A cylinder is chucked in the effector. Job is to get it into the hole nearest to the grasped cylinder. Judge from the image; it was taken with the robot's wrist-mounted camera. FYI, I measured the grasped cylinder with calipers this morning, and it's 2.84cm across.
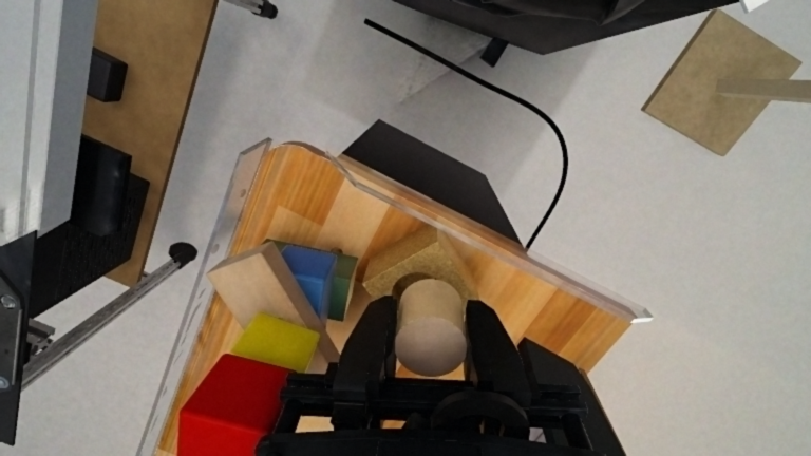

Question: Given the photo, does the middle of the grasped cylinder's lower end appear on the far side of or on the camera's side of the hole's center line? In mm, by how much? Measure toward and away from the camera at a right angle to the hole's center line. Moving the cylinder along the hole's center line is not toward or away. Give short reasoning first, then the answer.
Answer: Leading end at (430, 305), hole at (418, 296)
Gap along the axis ≈ 31.2 mm
Pushed straight in, it lands at (430, 273)
Its miss has a component of 23.0 px towards the camera
Scale that way ≈ 1.62 px/mm
Offset = 23.0 / 1.62 = 14.2 mm
=> 14.2 mm to the camera's side
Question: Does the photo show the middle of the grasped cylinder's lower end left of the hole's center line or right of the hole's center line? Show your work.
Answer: Leading end at (430, 305), hole at (418, 296)
Gap along the axis ≈ 31.2 mm
Pushed straight in, it lands at (430, 273)
Its miss has a component of 11.7 px right
Scale that way ≈ 1.85 px/mm
Offset = 11.7 / 1.85 = 6.3 mm
=> right
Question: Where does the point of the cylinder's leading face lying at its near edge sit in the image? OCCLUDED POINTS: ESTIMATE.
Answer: (431, 278)
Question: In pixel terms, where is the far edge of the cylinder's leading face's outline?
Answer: (429, 331)
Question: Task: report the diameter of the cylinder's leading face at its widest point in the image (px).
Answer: 62
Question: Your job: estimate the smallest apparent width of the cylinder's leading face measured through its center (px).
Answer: 53
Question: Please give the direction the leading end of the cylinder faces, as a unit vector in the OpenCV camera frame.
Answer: [0.06, -0.37, 0.93]
